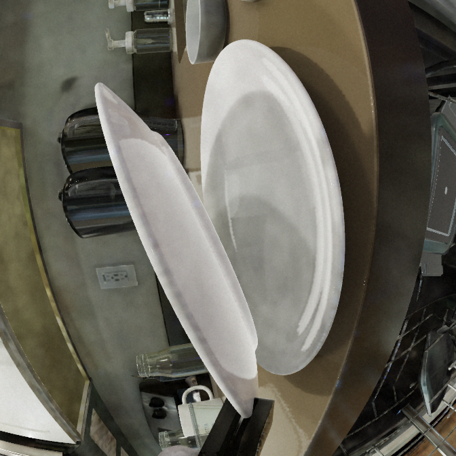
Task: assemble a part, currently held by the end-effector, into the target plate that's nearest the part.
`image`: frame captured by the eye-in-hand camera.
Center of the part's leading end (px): (200, 242)
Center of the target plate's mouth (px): (232, 211)
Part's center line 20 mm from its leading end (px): (169, 256)
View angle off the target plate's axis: 74 deg
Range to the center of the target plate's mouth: 16.1 cm
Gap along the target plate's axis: 22.9 mm
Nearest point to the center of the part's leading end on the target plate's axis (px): (196, 216)
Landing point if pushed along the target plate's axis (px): (237, 236)
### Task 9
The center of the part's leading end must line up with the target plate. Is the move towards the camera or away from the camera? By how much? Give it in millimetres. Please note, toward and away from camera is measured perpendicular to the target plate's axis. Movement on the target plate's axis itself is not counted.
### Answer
Can't tell exactly from this view: probably between 1.0 mm towards and 9.0 mm away. I'd look again from closer, or from another side.
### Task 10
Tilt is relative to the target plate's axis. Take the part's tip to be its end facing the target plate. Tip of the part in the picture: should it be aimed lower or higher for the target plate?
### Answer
lower
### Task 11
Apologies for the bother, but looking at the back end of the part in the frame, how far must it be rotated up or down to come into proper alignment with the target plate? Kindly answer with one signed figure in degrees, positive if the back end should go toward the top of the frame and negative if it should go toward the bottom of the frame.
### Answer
+17°
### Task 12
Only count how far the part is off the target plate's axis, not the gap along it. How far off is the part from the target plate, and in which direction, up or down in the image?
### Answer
15.5 mm down
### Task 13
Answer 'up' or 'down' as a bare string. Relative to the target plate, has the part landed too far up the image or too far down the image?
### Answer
down
